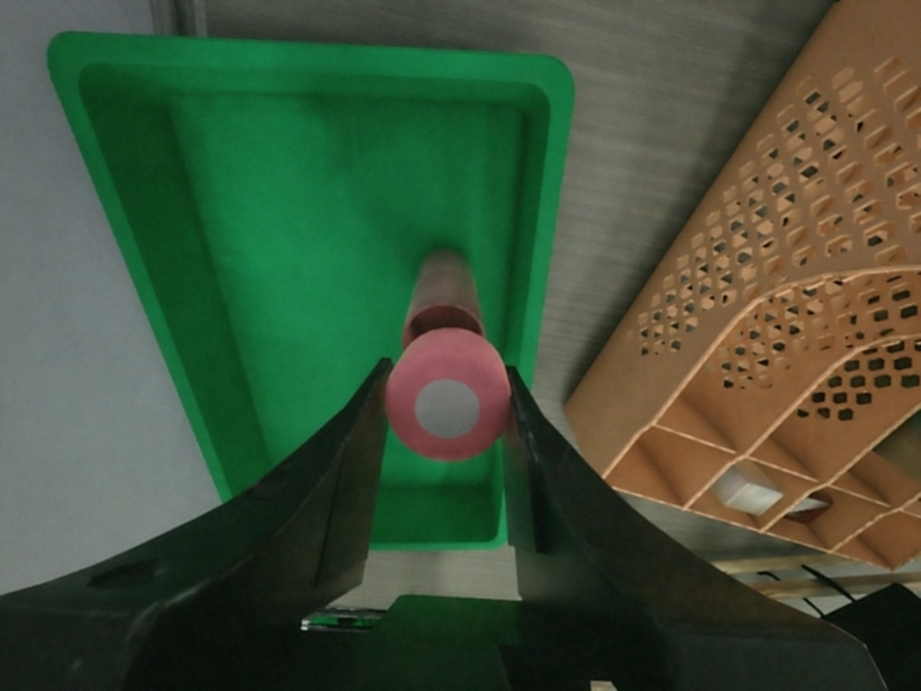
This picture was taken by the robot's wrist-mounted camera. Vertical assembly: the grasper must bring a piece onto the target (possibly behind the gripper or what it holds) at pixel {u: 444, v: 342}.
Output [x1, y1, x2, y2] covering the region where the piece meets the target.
[320, 250, 540, 470]
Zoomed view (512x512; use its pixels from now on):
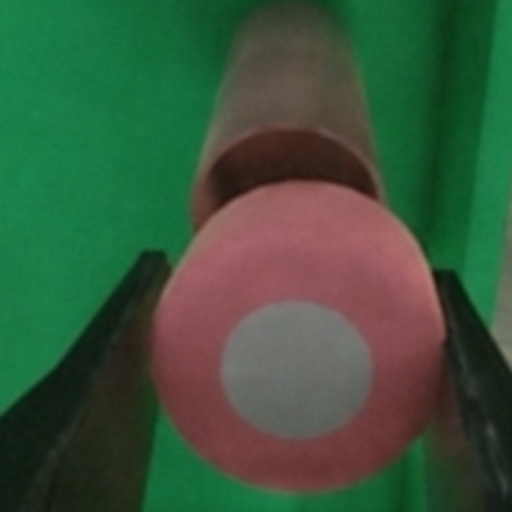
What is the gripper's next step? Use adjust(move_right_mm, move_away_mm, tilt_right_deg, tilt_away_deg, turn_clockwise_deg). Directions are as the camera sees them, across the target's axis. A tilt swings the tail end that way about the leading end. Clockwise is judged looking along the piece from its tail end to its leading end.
adjust(-3.2, 0.0, 3, 11, 0)
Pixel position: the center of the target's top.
[289, 214]
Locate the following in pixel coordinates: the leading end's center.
[305, 306]
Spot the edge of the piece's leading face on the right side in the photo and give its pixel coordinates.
[434, 309]
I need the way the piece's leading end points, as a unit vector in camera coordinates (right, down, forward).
[0.02, -0.28, 0.96]
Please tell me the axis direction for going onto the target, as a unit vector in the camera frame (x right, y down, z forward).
[-0.03, -0.46, 0.89]
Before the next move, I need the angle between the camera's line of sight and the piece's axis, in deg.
22
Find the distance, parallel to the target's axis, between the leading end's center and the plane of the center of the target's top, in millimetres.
35 mm
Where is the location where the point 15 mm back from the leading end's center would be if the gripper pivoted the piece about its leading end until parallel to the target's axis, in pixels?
[305, 359]
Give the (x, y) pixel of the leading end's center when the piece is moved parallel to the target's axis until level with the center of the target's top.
[304, 215]
